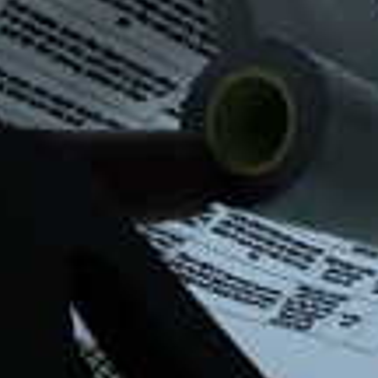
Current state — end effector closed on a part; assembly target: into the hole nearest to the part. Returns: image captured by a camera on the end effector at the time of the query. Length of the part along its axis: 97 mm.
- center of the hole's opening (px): [249, 120]
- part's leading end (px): [187, 173]
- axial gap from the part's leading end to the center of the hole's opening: 1.1 mm
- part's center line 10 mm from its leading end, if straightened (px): [137, 156]
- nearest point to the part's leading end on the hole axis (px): [244, 118]
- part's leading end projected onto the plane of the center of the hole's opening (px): [192, 175]
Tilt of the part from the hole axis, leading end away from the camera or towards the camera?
away
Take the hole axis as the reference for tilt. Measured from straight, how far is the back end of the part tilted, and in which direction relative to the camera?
10°, toward the camera
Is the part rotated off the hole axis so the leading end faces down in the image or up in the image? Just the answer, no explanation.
up
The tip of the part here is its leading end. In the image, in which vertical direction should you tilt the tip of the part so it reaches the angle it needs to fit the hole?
Down
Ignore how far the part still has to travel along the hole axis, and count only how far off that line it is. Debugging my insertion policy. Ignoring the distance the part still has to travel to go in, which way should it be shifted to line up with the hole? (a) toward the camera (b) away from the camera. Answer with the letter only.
a
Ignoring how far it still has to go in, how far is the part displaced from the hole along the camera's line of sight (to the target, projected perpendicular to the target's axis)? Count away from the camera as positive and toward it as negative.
+5.4 mm
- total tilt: 15 degrees
